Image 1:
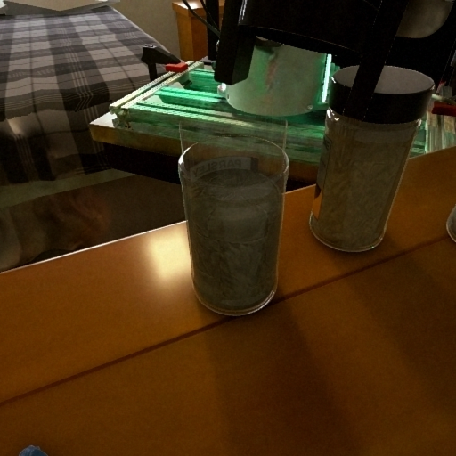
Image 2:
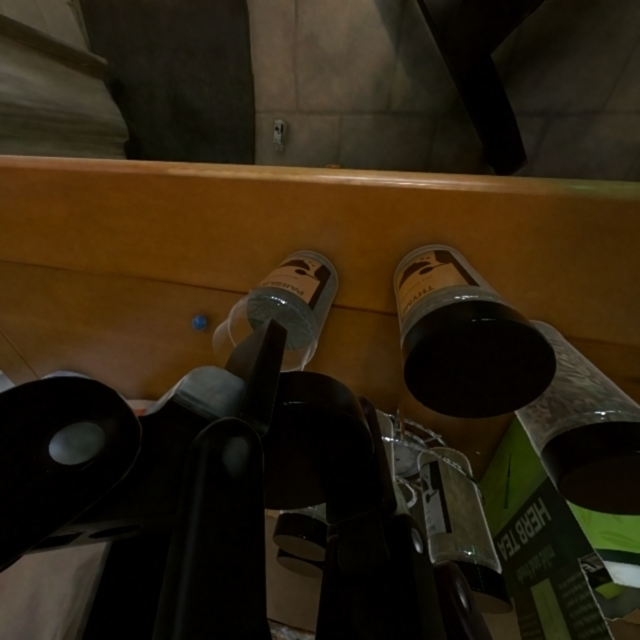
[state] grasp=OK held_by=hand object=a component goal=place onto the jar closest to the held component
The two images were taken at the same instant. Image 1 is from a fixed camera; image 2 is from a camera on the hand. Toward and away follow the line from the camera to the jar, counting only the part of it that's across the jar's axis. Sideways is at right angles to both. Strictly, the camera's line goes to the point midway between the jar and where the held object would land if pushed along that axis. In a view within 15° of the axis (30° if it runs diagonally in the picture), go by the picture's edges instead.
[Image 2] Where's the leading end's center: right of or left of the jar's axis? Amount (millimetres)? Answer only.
24 mm right
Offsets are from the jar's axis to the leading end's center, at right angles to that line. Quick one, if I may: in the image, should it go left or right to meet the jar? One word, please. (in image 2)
left
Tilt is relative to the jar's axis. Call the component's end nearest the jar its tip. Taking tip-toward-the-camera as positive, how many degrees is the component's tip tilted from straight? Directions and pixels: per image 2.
-14 degrees
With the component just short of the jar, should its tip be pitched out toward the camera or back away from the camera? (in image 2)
Out toward the camera
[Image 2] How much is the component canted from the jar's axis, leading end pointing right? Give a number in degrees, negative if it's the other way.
-14
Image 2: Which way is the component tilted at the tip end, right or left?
Left
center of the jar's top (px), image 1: (233, 157)
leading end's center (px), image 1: (300, 42)
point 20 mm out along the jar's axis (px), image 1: (232, 107)
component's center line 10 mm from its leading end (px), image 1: (310, 9)
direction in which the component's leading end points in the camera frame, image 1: [-0.22, 0.89, 0.40]
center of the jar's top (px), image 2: (269, 338)
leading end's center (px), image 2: (295, 427)
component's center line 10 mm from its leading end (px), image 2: (295, 456)
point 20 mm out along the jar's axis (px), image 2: (249, 367)
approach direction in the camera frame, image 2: [0.21, -0.51, 0.83]
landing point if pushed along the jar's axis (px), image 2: (320, 351)
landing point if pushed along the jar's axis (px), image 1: (290, 147)
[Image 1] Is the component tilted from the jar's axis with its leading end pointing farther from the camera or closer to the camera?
closer
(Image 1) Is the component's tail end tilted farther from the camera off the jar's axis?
yes
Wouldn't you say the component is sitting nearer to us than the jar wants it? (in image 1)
No
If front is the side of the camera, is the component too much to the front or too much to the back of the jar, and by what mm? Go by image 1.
Too much to the back, 10 mm.
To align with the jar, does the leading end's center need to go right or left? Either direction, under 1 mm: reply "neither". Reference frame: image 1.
left
